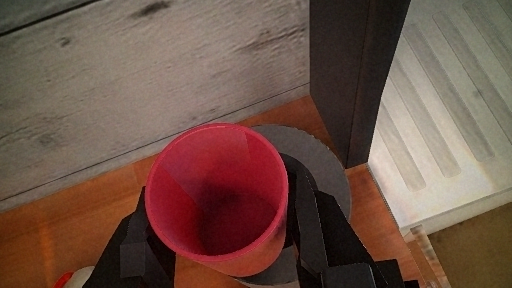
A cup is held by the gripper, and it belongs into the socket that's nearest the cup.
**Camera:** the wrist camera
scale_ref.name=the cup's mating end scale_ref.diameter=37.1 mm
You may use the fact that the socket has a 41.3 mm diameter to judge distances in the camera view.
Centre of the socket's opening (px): (267, 199)
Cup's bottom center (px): (242, 232)
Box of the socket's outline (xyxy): [217, 151, 319, 251]
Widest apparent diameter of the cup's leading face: 89 px
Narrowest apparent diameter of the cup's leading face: 85 px
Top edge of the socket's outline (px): (267, 151)
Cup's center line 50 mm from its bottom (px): (218, 192)
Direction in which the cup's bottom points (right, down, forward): [0.11, 0.40, 0.91]
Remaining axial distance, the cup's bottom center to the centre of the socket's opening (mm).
Hard to tell when looking along the axis: about 0 to 10 mm. A look from the side would settle it.
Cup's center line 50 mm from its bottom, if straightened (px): (219, 201)
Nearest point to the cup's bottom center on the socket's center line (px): (267, 196)
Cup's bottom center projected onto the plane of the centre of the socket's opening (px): (243, 234)
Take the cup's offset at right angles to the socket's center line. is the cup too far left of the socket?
yes
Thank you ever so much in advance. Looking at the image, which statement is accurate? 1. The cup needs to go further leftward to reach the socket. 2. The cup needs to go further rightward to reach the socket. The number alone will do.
2
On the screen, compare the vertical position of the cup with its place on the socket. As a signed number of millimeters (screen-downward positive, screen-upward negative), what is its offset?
+13.8 mm
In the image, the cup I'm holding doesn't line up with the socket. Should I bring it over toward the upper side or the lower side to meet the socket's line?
upper
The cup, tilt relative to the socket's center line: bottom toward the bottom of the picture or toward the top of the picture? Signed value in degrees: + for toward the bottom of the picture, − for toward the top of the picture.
3
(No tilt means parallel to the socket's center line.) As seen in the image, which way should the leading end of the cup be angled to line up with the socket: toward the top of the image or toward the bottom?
top
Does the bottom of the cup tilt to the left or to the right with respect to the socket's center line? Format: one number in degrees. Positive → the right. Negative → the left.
1
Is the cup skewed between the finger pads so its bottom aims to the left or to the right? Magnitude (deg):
0°
